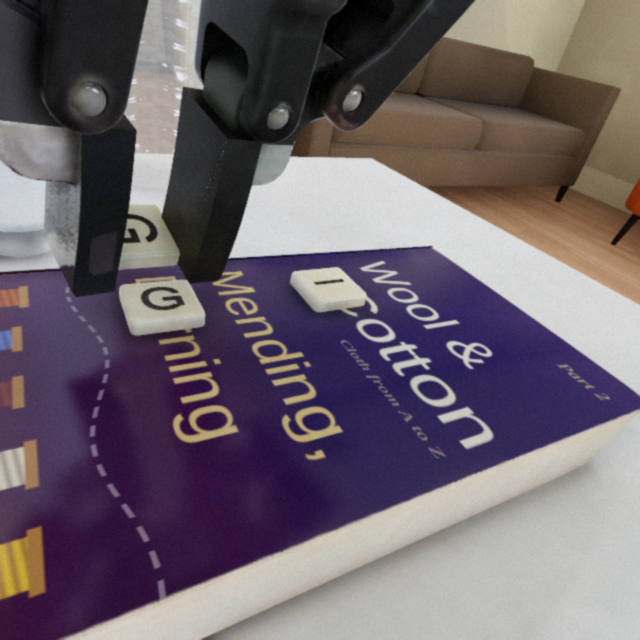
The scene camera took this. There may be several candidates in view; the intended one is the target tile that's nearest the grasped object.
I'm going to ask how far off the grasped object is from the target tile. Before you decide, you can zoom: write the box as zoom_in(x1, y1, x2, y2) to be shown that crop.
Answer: zoom_in(10, 150, 260, 400)
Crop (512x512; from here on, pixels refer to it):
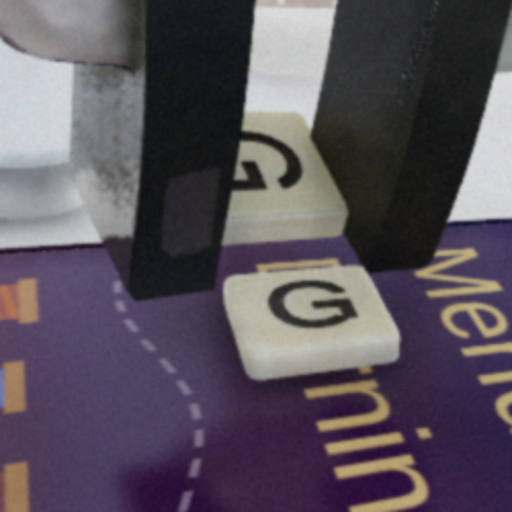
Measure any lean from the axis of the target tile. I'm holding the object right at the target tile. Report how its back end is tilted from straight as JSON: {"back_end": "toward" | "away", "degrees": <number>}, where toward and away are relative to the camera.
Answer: {"back_end": "toward", "degrees": 16}
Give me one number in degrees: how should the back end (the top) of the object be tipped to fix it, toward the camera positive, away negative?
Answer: -16°
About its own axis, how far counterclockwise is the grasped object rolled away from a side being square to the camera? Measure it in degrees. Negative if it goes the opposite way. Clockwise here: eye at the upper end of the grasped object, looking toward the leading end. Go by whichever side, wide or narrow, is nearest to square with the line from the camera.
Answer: 24
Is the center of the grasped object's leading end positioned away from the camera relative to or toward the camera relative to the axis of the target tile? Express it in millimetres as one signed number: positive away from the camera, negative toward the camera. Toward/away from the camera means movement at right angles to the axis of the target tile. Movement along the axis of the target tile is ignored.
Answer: 3.1
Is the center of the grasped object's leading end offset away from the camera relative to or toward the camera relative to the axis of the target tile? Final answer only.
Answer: Away
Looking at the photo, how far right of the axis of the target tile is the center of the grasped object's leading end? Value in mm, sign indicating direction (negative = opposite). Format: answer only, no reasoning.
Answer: -7.5
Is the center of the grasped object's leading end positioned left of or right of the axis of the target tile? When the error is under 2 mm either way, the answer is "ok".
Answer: Left
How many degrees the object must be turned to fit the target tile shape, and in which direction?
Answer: 8° clockwise
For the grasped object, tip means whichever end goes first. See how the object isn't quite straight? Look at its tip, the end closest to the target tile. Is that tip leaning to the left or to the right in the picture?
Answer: Left
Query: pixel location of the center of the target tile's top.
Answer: [311, 303]
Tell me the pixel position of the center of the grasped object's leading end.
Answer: [245, 186]
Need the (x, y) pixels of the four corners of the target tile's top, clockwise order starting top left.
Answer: [220, 272], [364, 261], [404, 335], [246, 354]
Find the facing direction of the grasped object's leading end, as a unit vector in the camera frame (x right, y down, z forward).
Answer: [-0.42, 0.62, 0.66]
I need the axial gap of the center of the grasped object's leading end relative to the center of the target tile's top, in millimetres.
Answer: 15.2
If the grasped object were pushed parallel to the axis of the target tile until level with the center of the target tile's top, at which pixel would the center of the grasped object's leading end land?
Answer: [250, 291]
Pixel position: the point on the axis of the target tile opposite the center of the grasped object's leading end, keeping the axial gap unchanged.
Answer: [310, 200]
